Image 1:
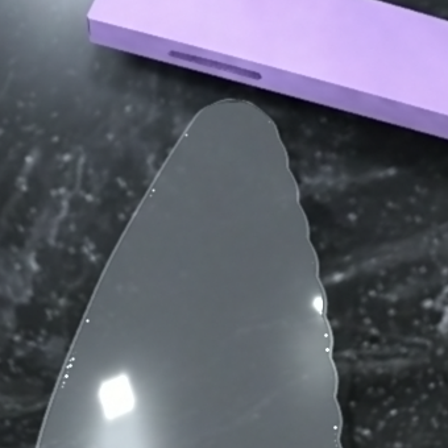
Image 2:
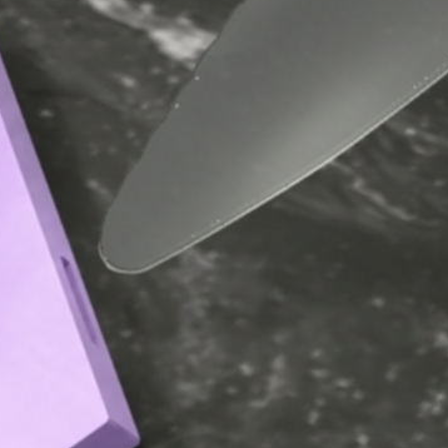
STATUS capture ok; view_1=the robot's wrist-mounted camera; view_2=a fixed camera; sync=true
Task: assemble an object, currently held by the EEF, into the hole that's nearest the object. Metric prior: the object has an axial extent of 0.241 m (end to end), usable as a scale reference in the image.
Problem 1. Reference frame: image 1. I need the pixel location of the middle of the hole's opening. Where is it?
[214, 64]
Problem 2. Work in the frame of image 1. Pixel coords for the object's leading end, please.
[238, 98]
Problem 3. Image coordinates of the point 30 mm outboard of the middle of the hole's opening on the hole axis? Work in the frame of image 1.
[180, 170]
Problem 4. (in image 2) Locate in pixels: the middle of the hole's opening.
[79, 301]
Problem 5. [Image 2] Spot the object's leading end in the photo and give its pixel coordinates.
[102, 260]
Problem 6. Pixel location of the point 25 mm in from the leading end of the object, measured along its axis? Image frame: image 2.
[198, 172]
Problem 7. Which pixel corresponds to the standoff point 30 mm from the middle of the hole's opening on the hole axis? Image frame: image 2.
[204, 209]
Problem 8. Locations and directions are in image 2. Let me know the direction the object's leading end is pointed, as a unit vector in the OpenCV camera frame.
[-0.73, 0.66, 0.18]
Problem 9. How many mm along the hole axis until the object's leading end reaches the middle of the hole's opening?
6.0 mm
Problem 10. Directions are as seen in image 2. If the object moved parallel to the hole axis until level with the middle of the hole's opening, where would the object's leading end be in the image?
[77, 278]
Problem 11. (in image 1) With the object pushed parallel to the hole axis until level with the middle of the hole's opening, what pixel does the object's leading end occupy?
[244, 79]
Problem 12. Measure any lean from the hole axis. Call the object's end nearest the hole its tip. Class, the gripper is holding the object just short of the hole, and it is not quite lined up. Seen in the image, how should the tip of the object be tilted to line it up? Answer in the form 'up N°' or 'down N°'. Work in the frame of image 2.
up 6°
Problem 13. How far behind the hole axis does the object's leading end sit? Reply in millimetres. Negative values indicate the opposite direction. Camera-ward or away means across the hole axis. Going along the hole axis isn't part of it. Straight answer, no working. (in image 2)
7.5
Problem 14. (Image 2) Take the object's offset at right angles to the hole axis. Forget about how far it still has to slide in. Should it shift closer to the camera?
Yes
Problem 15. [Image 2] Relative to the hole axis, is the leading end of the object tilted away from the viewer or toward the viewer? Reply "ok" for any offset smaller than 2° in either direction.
toward
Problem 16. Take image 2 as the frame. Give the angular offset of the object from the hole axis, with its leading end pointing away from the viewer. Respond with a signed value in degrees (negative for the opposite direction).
-5
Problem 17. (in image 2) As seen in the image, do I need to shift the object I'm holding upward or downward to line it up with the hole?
downward
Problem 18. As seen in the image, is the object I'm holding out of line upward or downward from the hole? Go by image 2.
upward
